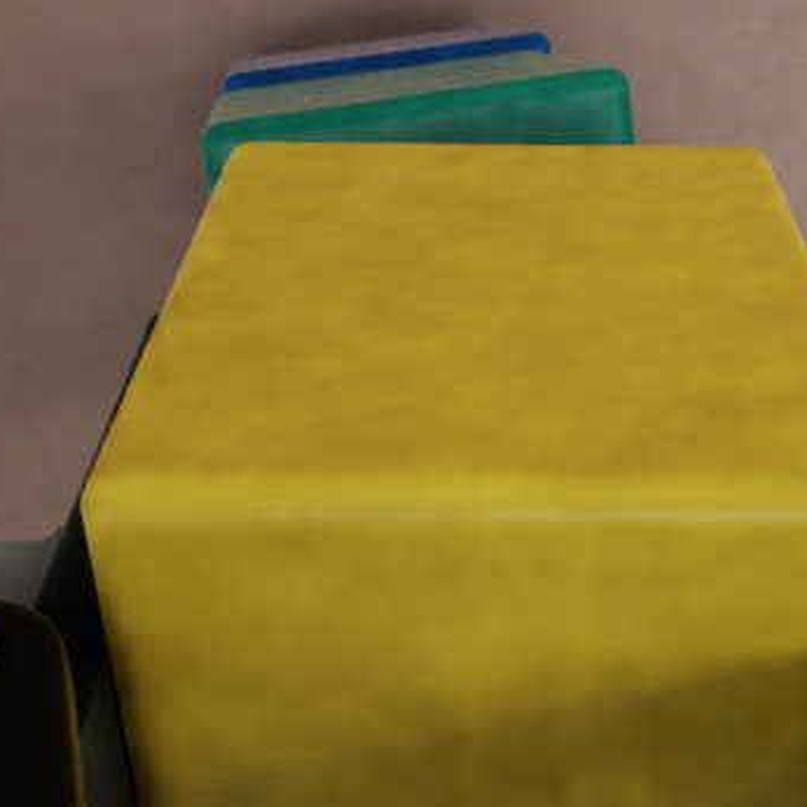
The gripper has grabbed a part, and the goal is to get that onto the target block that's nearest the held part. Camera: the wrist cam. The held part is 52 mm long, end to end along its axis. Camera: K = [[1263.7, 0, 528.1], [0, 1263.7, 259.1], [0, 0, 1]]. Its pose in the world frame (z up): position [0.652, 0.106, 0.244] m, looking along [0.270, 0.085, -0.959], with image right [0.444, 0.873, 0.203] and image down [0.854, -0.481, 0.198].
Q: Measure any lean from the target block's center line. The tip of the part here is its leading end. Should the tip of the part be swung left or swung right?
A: It should be swung left.

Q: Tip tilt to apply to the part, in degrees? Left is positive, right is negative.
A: +10°

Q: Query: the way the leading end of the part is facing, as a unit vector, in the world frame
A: [-0.19, 0.29, -0.94]

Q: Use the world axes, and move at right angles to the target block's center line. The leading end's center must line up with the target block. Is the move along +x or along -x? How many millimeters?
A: -x, 1.5 mm

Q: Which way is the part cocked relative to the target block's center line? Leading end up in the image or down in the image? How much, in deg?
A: up, 18 degrees

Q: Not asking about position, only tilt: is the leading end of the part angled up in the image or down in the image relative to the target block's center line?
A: up

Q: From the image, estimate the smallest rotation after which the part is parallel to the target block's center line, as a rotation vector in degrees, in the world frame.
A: [-17, -11, 0]

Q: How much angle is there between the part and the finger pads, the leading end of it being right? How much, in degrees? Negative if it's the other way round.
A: 0

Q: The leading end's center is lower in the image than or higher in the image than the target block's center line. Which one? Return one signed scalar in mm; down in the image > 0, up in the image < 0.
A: +0.5

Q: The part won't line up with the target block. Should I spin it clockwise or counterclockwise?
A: Spin it 6° counterclockwise.

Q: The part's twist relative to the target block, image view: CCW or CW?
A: CW

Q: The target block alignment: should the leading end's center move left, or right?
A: left

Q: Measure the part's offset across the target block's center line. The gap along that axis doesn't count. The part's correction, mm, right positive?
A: -2.3 mm
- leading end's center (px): (498, 352)
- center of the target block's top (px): (450, 308)
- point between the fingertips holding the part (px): (497, 373)
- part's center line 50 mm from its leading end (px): (499, 755)
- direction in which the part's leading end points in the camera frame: [-0.02, -0.49, 0.87]

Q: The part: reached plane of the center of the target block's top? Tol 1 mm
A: no
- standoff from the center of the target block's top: 17.8 mm
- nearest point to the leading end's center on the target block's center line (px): (475, 349)
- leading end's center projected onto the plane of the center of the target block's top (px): (470, 311)
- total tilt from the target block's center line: 20 degrees
